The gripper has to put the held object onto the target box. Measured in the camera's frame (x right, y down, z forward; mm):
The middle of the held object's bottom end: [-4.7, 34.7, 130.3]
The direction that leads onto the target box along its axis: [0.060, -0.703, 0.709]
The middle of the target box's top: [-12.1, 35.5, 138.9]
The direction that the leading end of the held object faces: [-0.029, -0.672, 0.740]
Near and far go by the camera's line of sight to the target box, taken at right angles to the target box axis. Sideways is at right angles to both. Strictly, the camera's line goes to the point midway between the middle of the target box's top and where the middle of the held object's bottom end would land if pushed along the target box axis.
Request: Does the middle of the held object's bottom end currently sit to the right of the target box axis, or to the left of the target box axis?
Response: Right
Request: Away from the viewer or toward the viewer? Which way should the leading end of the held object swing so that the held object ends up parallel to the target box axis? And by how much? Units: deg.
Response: Toward, 3°
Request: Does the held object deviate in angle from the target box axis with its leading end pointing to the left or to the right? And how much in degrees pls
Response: Left, 5°
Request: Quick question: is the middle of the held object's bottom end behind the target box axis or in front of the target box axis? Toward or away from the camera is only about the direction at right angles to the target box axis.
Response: In front
